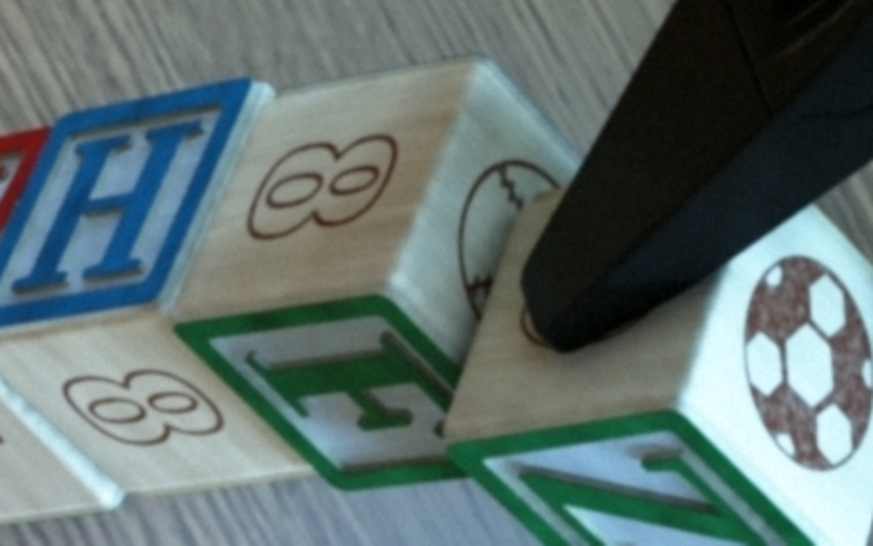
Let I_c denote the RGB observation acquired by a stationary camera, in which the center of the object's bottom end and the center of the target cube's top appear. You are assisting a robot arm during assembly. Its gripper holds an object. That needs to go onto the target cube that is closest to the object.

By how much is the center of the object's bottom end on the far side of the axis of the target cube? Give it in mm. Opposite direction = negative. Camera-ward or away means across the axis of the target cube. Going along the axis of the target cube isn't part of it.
1.9
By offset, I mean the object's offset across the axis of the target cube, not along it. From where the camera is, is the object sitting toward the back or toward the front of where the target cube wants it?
back
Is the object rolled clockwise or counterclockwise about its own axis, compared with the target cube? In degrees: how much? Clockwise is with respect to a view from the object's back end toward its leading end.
counterclockwise, 1°
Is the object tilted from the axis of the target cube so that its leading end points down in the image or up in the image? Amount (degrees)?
down, 1°
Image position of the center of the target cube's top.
(524, 258)
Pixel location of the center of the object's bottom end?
(567, 403)
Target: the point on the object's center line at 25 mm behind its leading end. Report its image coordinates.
(771, 370)
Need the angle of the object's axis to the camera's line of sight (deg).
51°
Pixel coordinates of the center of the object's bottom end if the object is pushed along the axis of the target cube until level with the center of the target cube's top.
(559, 404)
